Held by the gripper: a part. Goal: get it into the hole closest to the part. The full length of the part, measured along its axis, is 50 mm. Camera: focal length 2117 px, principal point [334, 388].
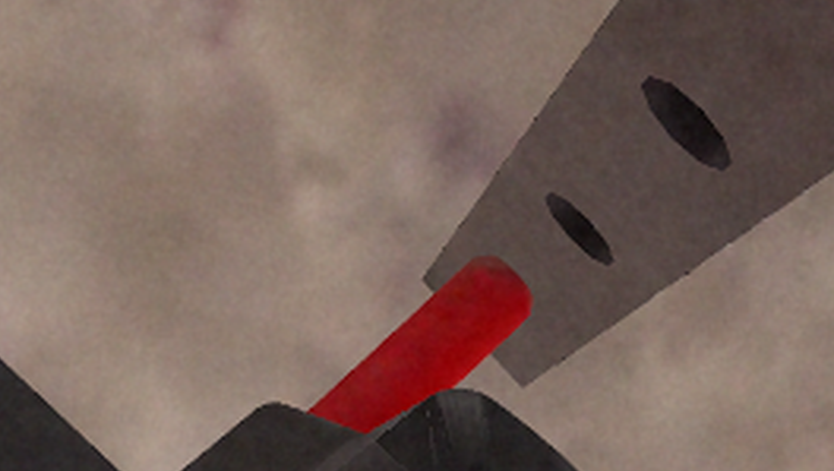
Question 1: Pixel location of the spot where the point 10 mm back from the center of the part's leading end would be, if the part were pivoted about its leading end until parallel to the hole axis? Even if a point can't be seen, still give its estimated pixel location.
[418, 364]

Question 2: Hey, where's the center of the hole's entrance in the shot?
[686, 123]

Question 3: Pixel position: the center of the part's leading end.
[515, 274]

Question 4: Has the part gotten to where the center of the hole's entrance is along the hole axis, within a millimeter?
No

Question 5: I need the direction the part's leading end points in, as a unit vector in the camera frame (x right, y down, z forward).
[0.73, -0.67, 0.15]

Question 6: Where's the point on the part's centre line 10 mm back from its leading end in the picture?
[418, 364]

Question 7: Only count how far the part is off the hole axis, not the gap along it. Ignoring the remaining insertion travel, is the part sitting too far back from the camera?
Yes.

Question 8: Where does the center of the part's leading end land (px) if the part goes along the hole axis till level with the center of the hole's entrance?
[675, 126]
